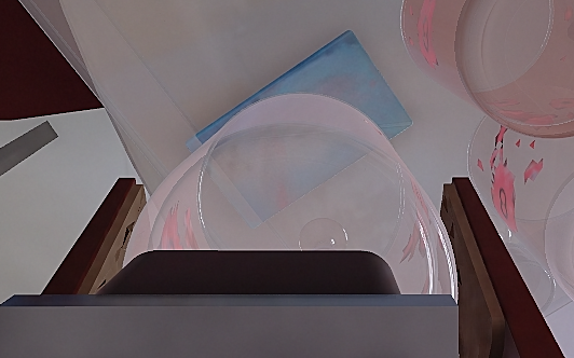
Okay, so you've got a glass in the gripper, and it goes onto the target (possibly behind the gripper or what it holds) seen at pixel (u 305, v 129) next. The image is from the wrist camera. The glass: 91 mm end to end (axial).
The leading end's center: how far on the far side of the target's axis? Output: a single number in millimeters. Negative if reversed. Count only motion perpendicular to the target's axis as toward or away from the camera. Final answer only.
0

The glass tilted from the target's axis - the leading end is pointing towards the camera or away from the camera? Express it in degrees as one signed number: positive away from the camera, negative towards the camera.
11

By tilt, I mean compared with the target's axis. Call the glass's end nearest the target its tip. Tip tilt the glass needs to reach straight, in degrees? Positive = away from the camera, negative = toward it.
-11°

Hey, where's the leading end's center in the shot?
(300,196)

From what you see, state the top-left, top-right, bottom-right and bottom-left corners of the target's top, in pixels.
(193,134), (350,27), (415,124), (262,224)

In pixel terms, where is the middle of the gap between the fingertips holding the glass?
(294,224)

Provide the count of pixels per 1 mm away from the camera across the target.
2.1

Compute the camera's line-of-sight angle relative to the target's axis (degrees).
16°

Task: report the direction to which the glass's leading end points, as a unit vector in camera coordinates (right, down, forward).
[-0.01, -0.02, 1.00]

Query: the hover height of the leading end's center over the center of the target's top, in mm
78 mm

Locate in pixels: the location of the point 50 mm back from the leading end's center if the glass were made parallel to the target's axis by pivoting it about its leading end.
(298,276)

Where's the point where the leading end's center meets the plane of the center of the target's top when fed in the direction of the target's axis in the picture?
(303,130)

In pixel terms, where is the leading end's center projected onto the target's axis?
(303,195)
